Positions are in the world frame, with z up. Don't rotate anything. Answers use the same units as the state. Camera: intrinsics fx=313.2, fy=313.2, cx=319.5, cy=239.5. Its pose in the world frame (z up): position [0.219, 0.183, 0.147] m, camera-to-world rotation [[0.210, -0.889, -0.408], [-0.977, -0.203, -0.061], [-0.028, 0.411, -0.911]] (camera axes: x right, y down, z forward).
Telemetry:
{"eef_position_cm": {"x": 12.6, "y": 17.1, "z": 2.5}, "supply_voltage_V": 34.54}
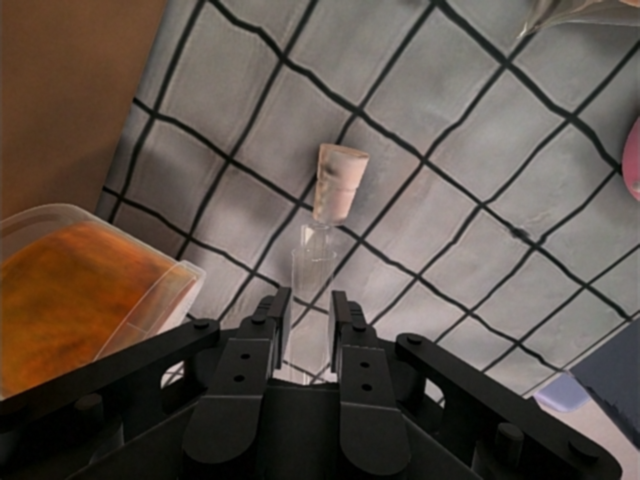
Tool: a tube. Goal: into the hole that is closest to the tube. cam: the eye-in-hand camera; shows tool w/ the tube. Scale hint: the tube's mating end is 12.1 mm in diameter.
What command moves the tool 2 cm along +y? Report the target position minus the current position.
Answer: {"x": 0.0, "y": 2.0, "z": 0.0}
